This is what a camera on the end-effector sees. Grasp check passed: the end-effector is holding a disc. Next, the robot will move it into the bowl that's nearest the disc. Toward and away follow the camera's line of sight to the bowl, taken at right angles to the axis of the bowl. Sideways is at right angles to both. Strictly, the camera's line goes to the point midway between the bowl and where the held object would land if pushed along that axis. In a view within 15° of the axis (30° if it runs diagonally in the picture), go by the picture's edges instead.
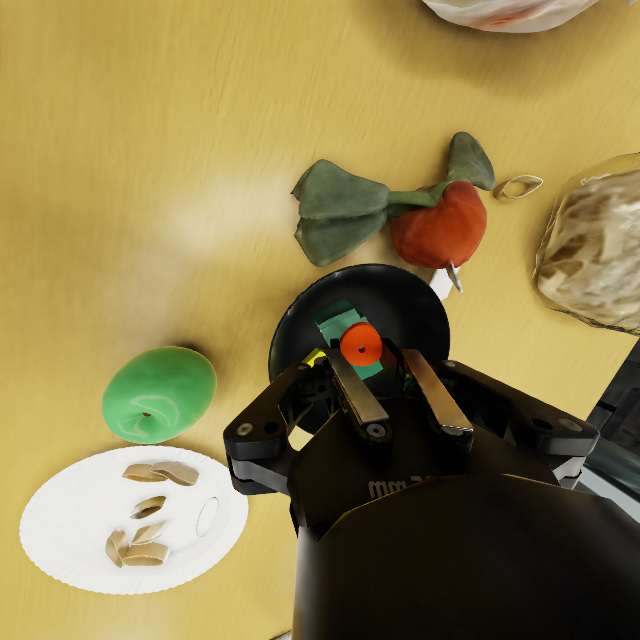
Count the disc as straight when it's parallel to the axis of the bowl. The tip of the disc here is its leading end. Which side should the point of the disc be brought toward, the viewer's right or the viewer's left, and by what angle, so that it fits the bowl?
The viewer's left, 12°

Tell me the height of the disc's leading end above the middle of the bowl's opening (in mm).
5.3 mm

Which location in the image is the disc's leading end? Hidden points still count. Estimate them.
(359, 342)

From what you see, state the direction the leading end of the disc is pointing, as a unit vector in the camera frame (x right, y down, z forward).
[-0.01, -0.37, 0.93]

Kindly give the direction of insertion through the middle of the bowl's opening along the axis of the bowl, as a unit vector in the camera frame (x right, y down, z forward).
[-0.19, -0.25, 0.95]

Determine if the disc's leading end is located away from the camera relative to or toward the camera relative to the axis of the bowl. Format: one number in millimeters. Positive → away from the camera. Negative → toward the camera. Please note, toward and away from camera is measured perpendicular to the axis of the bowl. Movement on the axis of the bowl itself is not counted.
-23.3

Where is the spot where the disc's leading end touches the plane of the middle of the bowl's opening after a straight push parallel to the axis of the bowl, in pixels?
(356, 339)

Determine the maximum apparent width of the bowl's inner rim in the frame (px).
190 px

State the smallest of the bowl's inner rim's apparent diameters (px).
161 px

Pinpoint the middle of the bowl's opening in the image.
(366, 362)
